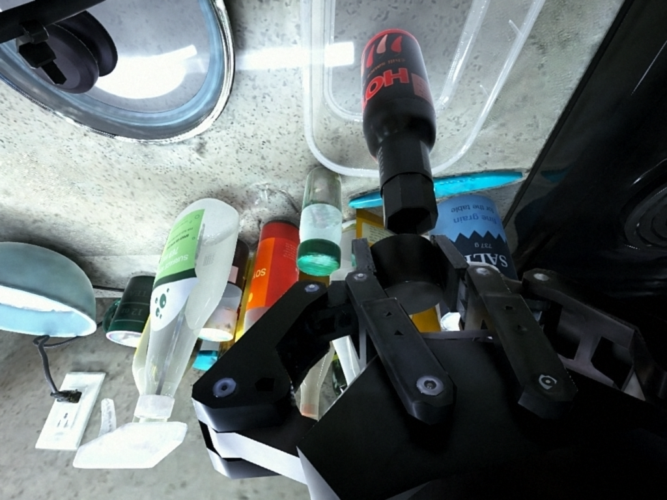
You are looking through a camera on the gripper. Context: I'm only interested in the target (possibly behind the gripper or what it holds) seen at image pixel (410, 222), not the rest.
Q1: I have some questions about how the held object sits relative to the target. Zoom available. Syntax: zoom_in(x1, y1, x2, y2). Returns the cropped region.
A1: zoom_in(320, 200, 480, 360)
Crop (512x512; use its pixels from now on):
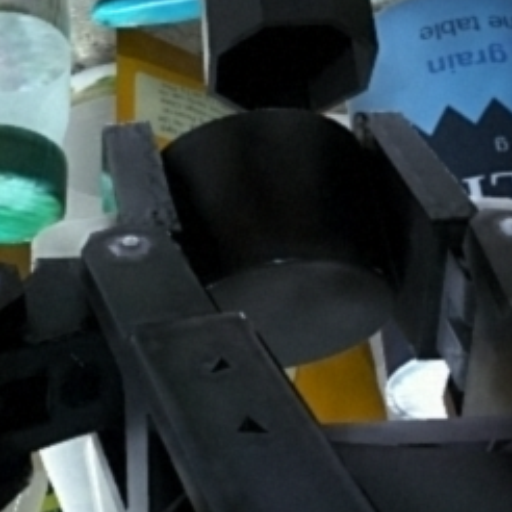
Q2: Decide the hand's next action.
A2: Swing the held object's rear end 5° left and 4° away from the camera, pivoting on its leading end. Shift the held object 8 mm right and 2 mm away from the camera. Then guide it straight on.
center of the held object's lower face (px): [250, 177]
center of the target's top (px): [290, 72]
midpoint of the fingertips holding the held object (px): [246, 173]
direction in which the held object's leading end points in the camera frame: [-0.04, -0.79, 0.61]
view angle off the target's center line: 54°
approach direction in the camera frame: [0.03, -0.84, 0.54]
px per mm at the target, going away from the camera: 3.6
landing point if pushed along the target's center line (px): [241, 70]
